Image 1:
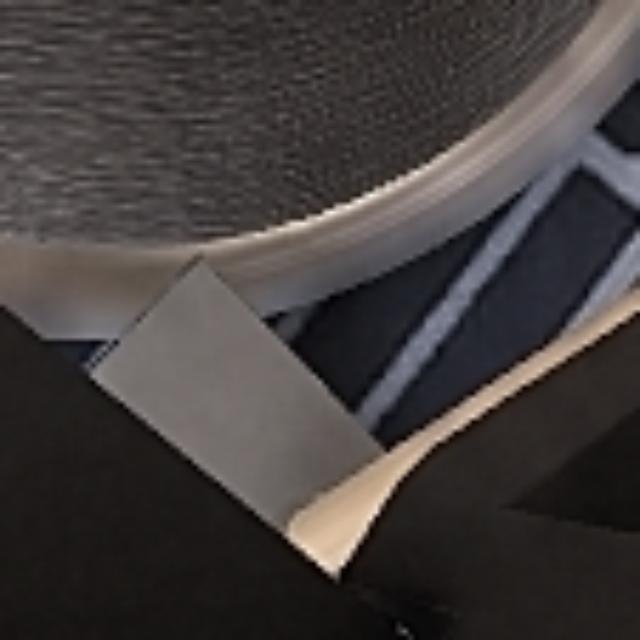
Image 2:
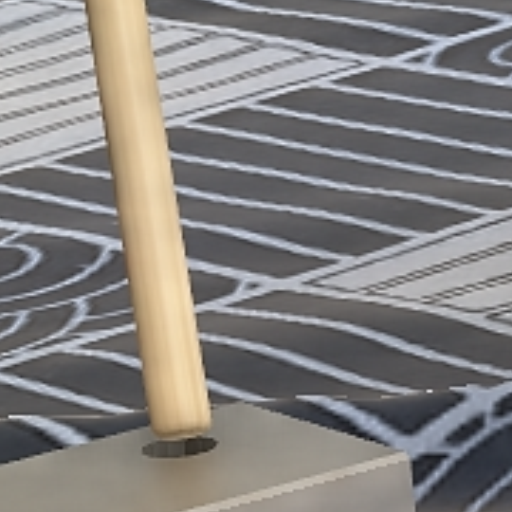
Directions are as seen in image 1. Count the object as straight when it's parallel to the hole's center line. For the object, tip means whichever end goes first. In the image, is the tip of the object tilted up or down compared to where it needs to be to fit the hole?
down

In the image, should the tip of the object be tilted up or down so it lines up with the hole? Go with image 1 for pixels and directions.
up

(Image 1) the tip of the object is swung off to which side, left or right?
left

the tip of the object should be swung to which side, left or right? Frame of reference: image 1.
right

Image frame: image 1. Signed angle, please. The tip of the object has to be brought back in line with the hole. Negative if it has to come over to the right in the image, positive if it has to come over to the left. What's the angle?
-23°
